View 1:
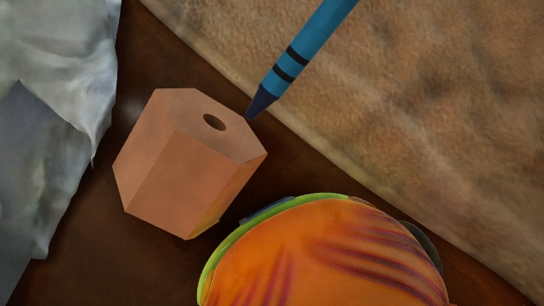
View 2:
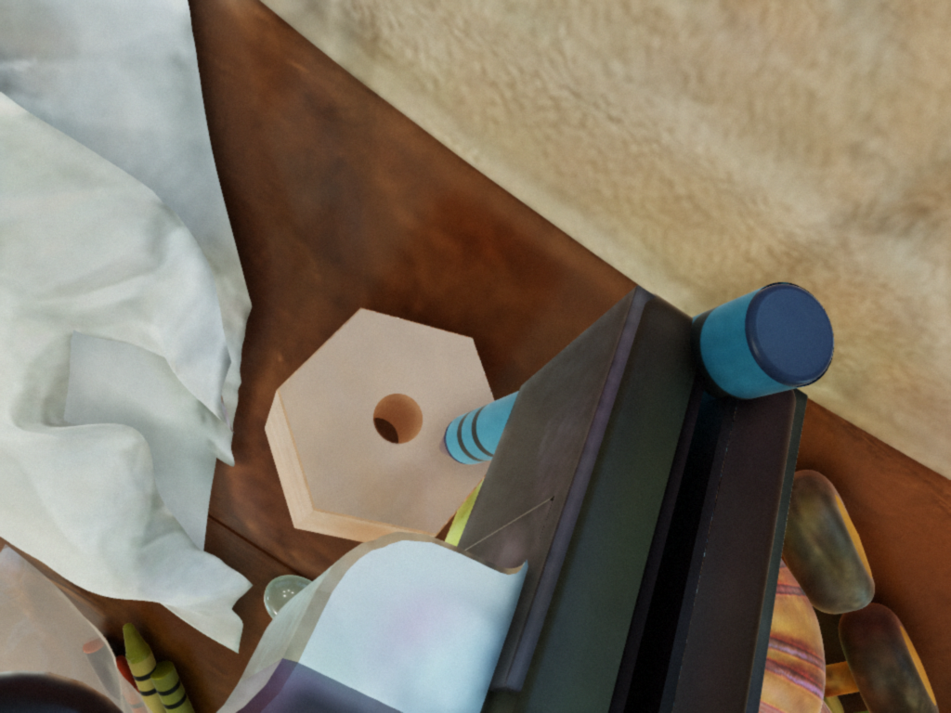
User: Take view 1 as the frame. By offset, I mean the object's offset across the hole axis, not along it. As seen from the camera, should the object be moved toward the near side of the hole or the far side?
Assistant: far

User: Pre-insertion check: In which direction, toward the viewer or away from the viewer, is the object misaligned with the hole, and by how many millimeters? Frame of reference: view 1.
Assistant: Toward the viewer, 4 mm

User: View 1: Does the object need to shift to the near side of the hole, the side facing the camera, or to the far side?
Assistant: far

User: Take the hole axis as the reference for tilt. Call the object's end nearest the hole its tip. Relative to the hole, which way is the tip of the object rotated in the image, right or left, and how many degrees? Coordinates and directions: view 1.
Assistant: Left, 3 degrees

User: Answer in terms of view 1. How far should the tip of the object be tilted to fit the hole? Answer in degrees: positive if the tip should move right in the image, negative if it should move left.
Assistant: +3°

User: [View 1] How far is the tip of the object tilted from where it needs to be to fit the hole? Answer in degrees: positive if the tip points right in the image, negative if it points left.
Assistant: -3°

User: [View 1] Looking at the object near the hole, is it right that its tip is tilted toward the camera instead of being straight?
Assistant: No

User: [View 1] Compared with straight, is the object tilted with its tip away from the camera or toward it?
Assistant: It's tilted with its tip away from the camera.

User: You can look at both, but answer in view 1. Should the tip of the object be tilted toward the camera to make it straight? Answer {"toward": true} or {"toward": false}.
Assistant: {"toward": true}

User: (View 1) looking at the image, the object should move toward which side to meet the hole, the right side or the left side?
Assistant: the left side

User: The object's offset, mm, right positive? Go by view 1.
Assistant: 8 mm
